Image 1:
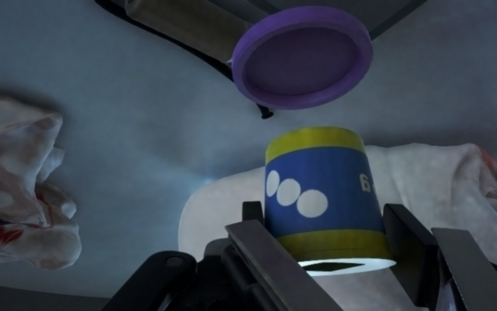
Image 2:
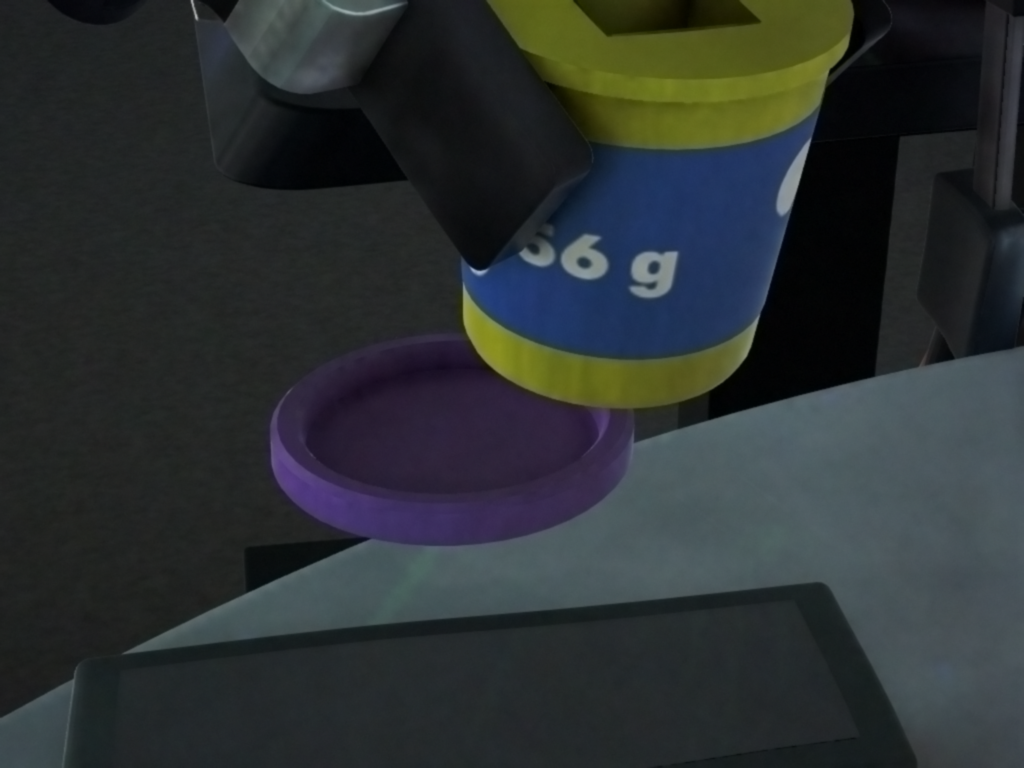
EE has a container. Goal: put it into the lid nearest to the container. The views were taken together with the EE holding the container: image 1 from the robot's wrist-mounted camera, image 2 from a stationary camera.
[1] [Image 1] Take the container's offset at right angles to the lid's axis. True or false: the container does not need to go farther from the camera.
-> True

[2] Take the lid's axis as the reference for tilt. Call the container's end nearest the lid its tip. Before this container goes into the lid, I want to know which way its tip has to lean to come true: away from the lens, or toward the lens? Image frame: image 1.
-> Away from the lens

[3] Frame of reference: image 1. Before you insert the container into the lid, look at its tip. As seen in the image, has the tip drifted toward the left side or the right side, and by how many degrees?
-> The right side, 2.2 degrees

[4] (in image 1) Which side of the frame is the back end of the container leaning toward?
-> Left

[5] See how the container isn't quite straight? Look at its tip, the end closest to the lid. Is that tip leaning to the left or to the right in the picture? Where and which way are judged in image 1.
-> Right
